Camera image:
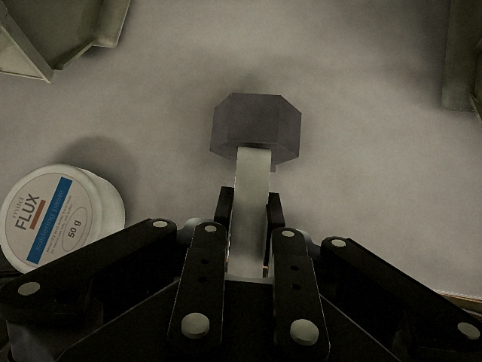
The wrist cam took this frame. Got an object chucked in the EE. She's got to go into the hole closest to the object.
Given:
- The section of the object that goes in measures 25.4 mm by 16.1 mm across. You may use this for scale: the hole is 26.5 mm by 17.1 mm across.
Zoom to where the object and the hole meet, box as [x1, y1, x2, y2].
[120, 90, 360, 330]
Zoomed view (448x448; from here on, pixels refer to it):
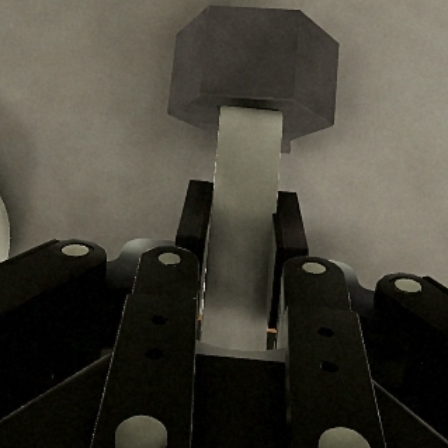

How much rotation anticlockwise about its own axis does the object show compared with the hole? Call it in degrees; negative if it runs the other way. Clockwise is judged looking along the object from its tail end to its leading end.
-6

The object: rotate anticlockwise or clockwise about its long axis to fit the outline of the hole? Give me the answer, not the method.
Anticlockwise

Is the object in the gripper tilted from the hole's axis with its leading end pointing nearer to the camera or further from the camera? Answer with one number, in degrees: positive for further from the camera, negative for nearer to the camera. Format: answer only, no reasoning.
-1

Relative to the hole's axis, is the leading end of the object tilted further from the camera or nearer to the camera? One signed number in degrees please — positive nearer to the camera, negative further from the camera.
+1

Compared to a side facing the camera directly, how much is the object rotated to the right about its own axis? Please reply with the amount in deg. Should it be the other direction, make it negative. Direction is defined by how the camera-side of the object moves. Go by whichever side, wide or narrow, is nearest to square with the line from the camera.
+3

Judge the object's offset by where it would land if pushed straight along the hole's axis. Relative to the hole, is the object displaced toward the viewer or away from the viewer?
Toward the viewer

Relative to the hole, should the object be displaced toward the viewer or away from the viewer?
Away from the viewer
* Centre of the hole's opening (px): [249, 120]
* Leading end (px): [249, 116]
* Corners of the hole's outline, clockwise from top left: [215, 104], [278, 109], [279, 134], [223, 130]
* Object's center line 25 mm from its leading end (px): [241, 208]
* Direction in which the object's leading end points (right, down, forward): [0.09, -0.98, 0.18]
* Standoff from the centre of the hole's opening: 3 mm
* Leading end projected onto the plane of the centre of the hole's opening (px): [250, 107]
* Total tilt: 1 degree
